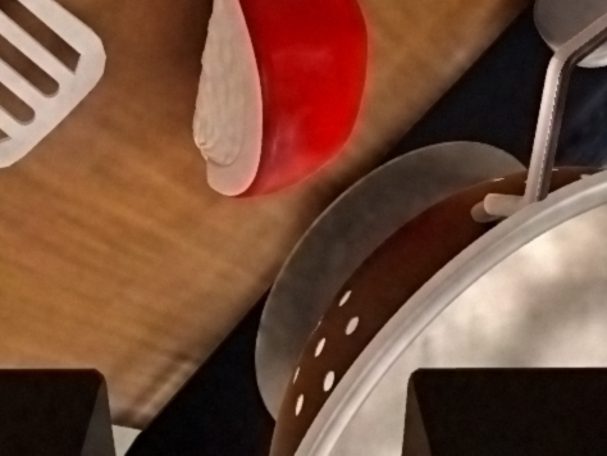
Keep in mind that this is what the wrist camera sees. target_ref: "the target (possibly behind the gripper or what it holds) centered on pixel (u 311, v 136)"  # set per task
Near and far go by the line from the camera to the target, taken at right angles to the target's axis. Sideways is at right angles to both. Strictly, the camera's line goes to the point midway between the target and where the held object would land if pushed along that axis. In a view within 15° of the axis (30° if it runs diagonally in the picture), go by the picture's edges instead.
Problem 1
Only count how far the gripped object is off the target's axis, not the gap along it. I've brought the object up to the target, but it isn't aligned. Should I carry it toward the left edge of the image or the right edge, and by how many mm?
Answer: The right edge, 5.0 mm

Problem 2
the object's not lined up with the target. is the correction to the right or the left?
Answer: to the right

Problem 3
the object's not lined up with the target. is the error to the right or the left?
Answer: to the left

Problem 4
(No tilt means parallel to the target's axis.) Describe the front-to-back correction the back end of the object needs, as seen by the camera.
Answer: Leaning away from the camera

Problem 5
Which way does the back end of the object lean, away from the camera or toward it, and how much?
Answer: Toward the camera, 13 degrees.

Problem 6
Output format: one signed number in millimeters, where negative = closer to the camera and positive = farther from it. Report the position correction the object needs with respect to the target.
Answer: 3.0

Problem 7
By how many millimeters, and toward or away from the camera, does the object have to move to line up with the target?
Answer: 3.0 mm away from the camera.
